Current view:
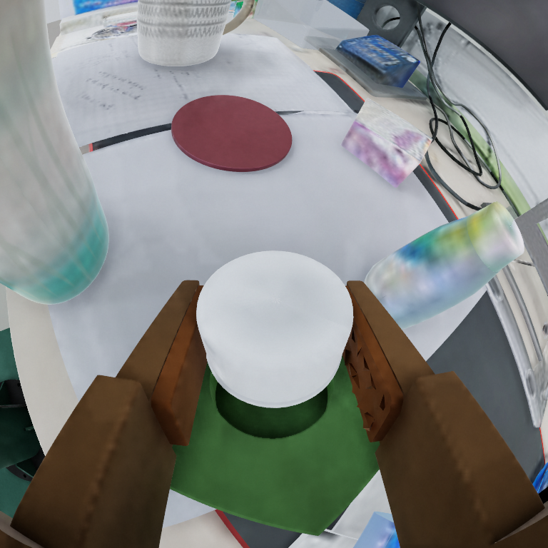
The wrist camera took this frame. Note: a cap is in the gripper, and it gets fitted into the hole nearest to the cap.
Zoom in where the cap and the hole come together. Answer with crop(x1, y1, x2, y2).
crop(150, 240, 400, 490)
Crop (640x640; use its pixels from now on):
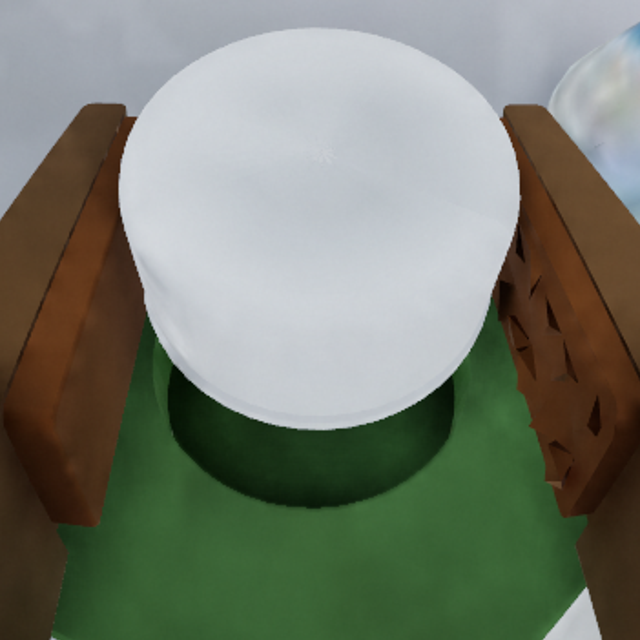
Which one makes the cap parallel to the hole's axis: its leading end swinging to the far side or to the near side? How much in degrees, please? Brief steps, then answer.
If it were straight, the cap would be seen about 34° from end-on
It's seen about 31° from end-on
Its back end leans 34 - 31 = 3° to the near side, so its leading end points to the far side
=> near side, 3°
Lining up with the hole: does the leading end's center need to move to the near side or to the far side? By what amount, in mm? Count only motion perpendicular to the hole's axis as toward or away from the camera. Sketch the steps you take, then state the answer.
Leading end at (317, 267), hole at (311, 354)
Gap along the axis ≈ 16.3 mm
Pushed straight in, it lands at (315, 350)
Its miss has a component of 4.8 px to the far side
Scale that way ≈ 8.19 px/mm
Offset = 4.8 / 8.19 = 0.6 mm
=> near side, 0.6 mm
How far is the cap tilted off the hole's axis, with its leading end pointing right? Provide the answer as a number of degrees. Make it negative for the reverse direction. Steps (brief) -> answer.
Leading end at (317, 267)
10 mm back along its center line: (319, 201)
If it were straight, that would be at (318, 196)
The difference has a component of 0.9 px right
At about 12.97 px/mm, that's 0.9 / 12.97 = 0.1 mm
Its back end leans asin(0.1 / 10) = 1° that way, so its leading end points left
=> -1
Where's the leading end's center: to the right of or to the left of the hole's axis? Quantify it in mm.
right, 0.5 mm
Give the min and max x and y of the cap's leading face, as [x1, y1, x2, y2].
[145, 139, 487, 431]
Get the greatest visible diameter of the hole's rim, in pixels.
318 px
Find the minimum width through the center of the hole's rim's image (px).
278 px
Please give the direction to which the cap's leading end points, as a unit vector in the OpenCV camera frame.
[-0.02, 0.71, 0.70]
